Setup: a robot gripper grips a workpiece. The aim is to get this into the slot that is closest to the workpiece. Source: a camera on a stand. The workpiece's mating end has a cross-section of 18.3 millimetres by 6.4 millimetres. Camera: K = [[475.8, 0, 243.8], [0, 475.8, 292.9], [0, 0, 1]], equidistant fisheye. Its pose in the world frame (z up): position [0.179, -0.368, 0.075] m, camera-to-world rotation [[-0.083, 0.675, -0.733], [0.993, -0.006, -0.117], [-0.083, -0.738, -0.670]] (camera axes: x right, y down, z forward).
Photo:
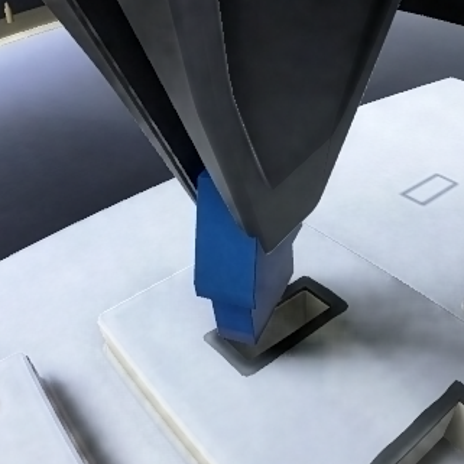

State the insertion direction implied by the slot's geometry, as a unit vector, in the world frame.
[0.00, 0.00, -1.00]

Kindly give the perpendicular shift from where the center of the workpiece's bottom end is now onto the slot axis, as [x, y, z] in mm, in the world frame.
[-0.2, 3.3, 0.0]

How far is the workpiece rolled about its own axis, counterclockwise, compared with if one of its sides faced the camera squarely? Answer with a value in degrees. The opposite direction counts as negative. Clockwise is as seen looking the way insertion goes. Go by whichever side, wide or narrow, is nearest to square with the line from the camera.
-26

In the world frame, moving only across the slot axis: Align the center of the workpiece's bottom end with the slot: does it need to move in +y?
Yes

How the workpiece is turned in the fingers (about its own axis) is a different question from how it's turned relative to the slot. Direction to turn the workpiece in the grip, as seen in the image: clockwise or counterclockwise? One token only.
clockwise

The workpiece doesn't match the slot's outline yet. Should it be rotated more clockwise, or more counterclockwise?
It should be rotated more clockwise.
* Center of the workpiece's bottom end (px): (258, 302)
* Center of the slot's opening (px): (278, 321)
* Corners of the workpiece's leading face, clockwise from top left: (261, 265), (294, 272), (255, 345), (218, 336)
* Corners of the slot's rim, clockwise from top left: (221, 336), (304, 285), (333, 305), (248, 361)
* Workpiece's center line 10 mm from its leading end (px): (253, 255)
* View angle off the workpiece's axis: 46 deg
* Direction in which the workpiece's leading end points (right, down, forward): [0.10, 0.73, 0.67]
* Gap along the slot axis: 4.7 mm
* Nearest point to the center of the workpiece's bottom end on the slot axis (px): (277, 301)
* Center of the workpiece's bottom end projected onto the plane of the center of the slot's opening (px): (260, 321)
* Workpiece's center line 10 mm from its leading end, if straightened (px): (254, 255)
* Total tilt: 1 deg
